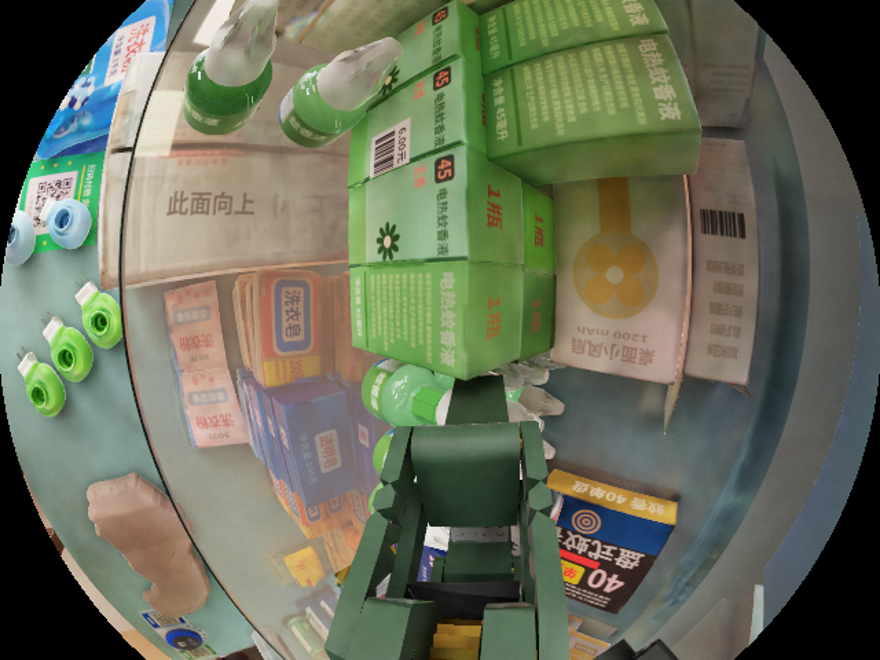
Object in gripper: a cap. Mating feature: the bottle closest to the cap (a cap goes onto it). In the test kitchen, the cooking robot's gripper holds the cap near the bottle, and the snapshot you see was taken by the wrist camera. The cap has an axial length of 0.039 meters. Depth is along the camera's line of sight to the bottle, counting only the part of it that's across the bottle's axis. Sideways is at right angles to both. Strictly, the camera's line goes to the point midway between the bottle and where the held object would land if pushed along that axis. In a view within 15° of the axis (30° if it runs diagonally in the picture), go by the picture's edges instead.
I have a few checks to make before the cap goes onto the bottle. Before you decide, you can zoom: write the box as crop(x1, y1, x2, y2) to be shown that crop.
crop(380, 340, 520, 480)
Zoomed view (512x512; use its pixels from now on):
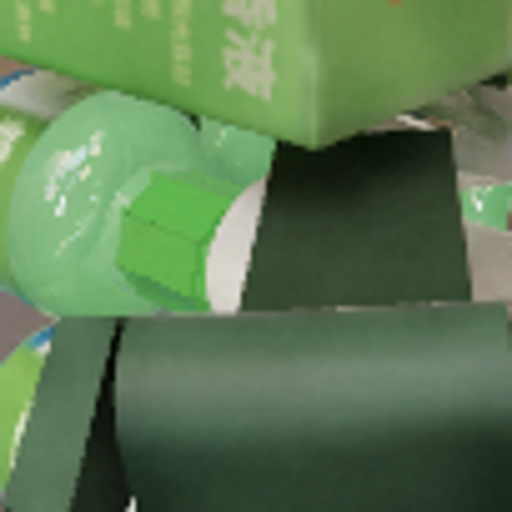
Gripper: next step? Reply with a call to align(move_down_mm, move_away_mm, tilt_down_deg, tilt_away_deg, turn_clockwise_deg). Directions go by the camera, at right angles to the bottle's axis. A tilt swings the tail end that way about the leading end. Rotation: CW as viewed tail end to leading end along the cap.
align(3.9, 0.0, -8, 8, 0)
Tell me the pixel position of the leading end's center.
(281, 250)
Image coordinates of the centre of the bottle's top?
(239, 262)
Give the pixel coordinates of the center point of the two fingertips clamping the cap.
(372, 273)
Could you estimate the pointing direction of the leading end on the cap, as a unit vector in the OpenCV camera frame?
[-0.58, -0.18, 0.79]
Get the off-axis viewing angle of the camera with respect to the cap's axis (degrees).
46°
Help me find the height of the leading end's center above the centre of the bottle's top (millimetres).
6.4 mm
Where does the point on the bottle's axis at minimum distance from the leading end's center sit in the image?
(271, 275)
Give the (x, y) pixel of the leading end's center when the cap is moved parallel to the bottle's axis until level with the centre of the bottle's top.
(248, 238)
